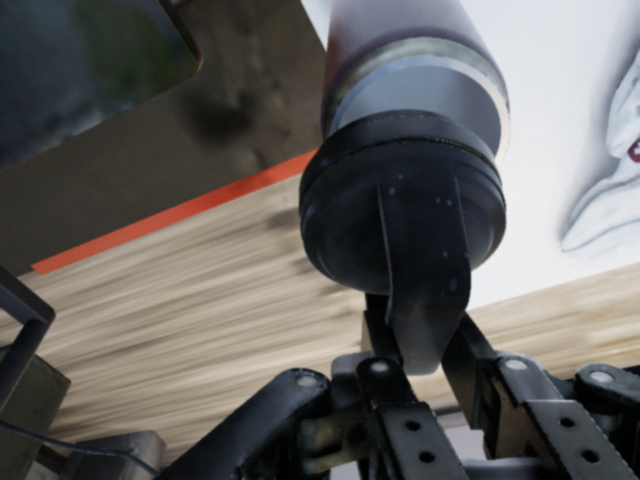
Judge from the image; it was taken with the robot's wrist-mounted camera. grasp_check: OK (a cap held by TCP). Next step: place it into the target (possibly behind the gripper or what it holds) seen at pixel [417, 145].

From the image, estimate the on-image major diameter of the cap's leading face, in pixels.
174 px
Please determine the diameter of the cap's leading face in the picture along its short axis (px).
118 px
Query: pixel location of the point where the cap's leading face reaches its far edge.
[404, 228]
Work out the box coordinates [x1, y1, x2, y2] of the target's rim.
[336, 65, 501, 210]
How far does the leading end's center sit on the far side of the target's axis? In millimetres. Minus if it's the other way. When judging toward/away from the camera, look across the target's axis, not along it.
0.7
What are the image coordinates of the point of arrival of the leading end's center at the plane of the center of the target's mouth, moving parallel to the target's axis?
[391, 151]
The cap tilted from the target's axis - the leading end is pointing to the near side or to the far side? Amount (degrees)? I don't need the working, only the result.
near side, 14°
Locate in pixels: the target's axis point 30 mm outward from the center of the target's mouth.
[425, 184]
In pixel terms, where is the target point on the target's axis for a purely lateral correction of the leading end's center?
[422, 170]
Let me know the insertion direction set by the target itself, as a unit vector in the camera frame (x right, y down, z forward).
[0.04, -0.64, 0.76]
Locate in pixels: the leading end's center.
[394, 177]
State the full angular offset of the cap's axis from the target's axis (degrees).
14°
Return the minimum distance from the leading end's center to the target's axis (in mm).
11.6 mm
